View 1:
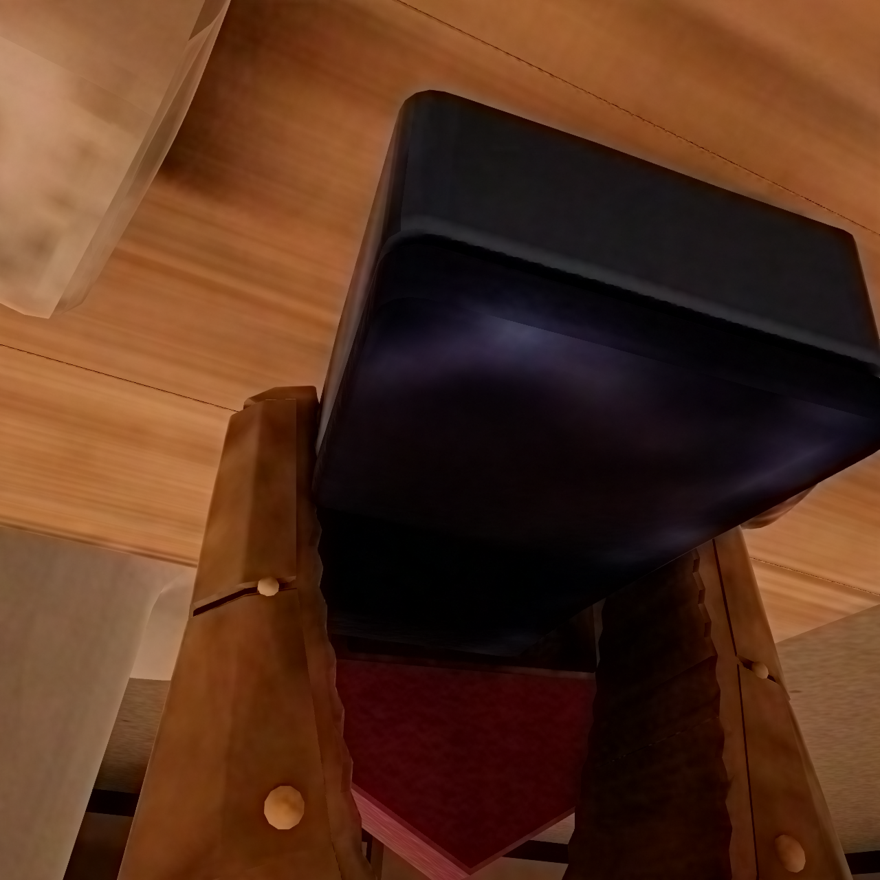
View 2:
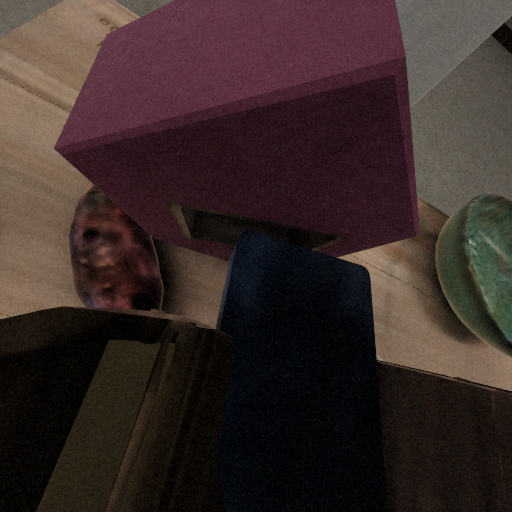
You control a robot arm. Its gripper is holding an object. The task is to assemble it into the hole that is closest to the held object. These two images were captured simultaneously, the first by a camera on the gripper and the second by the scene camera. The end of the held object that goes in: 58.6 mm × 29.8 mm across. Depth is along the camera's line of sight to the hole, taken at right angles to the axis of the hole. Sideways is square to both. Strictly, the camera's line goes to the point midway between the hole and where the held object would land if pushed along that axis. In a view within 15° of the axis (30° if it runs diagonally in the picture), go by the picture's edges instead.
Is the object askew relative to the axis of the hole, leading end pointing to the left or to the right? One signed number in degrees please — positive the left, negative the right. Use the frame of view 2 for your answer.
-5
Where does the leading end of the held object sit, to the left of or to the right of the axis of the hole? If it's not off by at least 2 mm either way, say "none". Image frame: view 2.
right
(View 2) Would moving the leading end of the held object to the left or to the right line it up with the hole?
left
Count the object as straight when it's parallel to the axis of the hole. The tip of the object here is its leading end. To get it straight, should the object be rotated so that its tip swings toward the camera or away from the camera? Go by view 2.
Toward the camera
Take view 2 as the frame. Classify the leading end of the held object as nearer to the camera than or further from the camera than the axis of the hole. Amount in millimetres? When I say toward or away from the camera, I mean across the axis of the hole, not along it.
further, 5 mm
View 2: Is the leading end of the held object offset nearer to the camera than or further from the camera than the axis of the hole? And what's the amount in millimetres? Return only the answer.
further, 5 mm
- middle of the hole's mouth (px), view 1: (474, 597)
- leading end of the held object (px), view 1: (404, 583)
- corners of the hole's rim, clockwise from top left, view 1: (359, 526), (588, 550), (597, 673), (345, 651)
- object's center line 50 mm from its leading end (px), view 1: (465, 509)
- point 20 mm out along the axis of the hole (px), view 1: (490, 565)
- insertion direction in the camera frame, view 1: [-0.15, 0.54, 0.83]
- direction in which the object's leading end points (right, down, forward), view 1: [-0.27, 0.44, 0.86]
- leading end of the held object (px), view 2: (294, 258)
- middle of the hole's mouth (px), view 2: (256, 237)
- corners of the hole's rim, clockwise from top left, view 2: (179, 206), (338, 238), (298, 254), (191, 237)
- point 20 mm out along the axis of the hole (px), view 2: (253, 280)
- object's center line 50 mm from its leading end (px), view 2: (280, 381)
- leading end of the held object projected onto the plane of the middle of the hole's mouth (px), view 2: (294, 243)
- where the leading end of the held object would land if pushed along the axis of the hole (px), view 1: (400, 595)
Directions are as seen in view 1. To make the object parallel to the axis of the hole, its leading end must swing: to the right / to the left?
right
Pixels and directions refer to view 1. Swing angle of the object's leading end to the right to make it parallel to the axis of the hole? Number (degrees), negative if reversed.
9
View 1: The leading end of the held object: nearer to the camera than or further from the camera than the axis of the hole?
nearer
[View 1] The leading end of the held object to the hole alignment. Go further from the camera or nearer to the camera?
further
